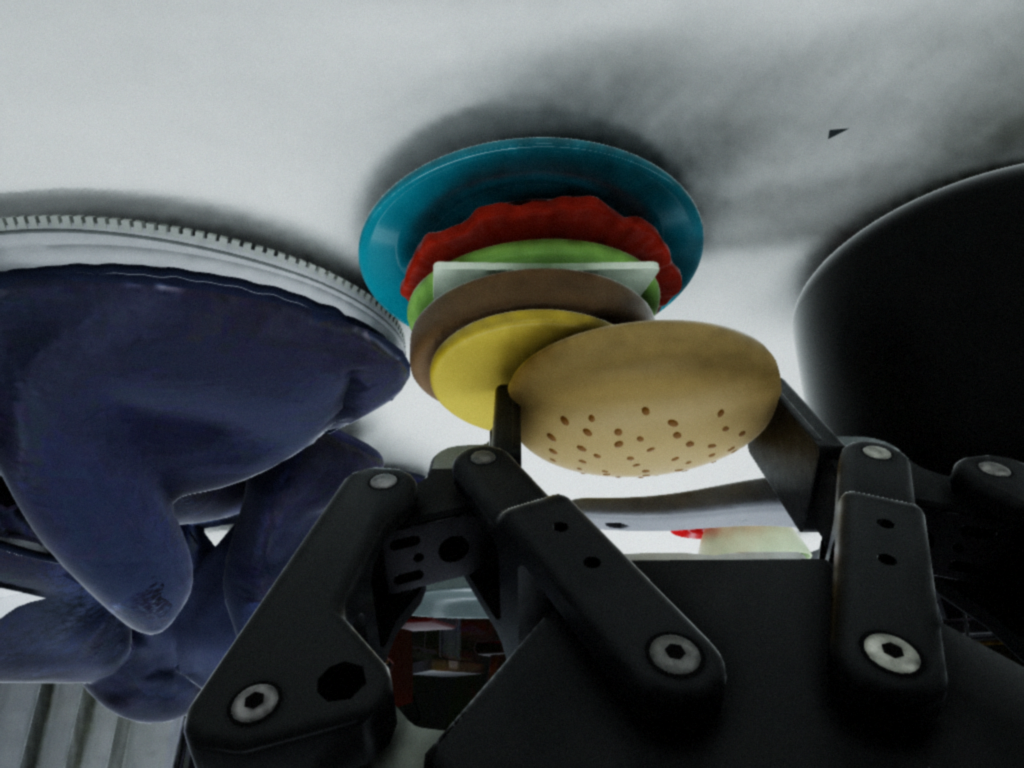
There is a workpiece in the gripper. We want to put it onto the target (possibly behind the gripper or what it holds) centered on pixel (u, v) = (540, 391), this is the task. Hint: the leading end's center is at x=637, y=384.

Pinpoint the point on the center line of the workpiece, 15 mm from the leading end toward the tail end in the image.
x=643, y=439
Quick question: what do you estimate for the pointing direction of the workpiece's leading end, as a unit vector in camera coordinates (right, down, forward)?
[-0.02, -0.90, 0.44]
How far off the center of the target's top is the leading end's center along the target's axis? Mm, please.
3.0 mm
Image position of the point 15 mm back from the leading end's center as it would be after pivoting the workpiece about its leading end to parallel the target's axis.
x=644, y=439
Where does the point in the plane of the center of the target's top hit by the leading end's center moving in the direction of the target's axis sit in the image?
x=635, y=374
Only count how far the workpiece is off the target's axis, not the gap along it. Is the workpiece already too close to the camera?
Yes
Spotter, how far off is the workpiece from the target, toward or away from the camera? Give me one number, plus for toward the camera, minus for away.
+5.4 mm
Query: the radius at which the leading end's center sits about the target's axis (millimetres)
26.0
